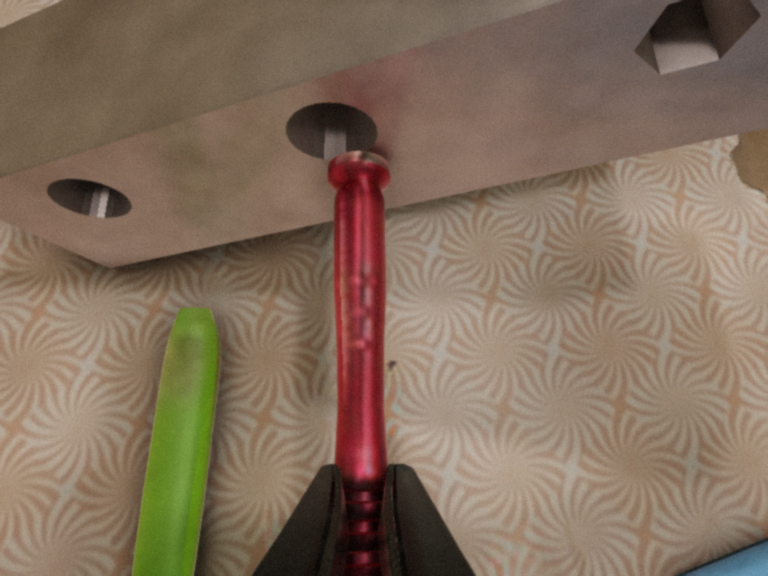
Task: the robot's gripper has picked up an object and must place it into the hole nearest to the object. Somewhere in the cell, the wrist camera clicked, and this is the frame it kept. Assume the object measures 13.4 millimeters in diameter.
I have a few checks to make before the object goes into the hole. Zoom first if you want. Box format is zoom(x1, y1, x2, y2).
zoom(160, 20, 520, 380)
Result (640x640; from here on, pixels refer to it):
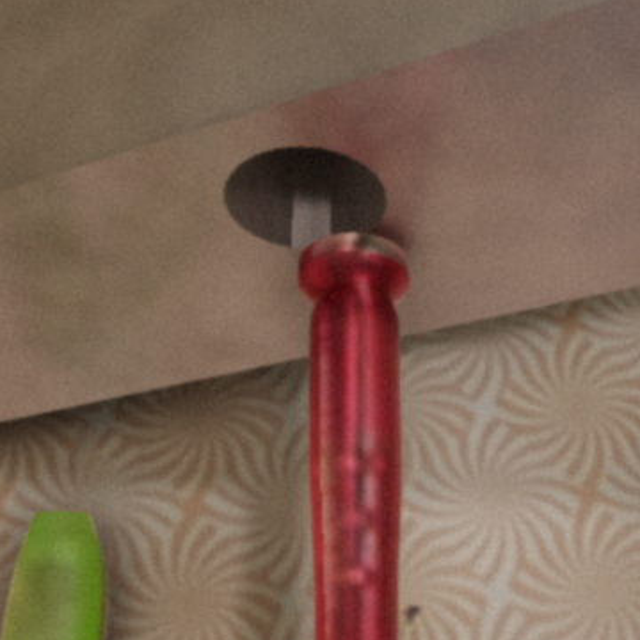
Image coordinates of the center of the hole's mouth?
(305, 201)
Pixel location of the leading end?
(354, 259)
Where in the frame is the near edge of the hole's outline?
(304, 146)
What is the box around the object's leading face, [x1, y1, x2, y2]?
[298, 225, 409, 291]
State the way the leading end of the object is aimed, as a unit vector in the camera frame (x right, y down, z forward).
[-0.02, -0.92, 0.39]
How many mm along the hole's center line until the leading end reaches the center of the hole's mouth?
0.8 mm
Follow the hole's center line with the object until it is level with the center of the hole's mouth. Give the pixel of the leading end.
(354, 253)
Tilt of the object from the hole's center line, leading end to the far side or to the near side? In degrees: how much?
Far side, 2°
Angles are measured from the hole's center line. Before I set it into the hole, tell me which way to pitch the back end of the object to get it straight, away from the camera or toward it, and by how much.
Away from the camera by 2°
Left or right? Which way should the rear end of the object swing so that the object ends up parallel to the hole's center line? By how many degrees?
0°
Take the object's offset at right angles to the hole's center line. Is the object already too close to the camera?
No
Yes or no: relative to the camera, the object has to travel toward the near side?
Yes
